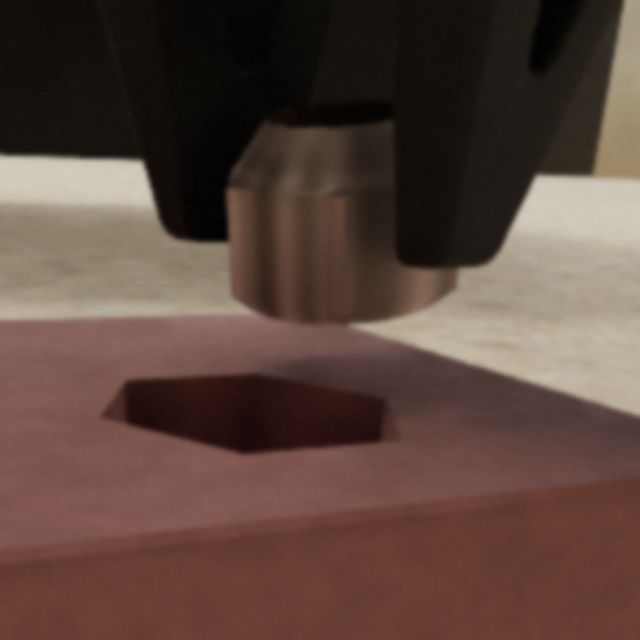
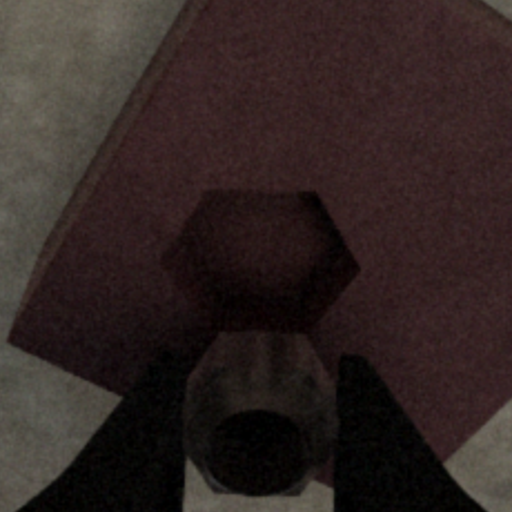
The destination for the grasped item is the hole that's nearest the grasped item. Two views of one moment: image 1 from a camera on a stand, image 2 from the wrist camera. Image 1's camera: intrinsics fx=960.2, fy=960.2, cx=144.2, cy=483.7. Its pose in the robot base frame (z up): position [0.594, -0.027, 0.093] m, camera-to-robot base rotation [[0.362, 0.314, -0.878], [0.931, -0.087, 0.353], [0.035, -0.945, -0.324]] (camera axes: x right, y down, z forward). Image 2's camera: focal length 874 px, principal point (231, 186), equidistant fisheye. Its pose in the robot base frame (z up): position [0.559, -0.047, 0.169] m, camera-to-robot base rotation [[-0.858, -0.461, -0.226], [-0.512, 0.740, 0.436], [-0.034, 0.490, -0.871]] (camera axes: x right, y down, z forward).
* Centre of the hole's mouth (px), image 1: (251, 407)
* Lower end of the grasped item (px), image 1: (340, 290)
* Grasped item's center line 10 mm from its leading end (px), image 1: (341, 179)
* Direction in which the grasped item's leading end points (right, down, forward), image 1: [0.09, 0.87, 0.48]
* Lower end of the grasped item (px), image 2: (260, 390)
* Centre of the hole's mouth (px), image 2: (260, 265)
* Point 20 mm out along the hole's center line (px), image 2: (259, 363)
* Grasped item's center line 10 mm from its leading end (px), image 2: (259, 430)
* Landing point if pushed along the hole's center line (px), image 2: (260, 351)
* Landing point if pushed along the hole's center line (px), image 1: (331, 379)
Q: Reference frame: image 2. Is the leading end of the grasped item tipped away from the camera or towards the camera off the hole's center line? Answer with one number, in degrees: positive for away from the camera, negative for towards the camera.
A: 12
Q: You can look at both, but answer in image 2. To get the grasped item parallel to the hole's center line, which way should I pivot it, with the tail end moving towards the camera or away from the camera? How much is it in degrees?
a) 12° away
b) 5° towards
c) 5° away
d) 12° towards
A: a
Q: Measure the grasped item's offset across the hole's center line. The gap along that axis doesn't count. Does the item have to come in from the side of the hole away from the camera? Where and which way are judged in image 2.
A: Yes
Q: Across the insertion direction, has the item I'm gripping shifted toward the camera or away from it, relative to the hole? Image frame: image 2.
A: It has shifted away from the camera.
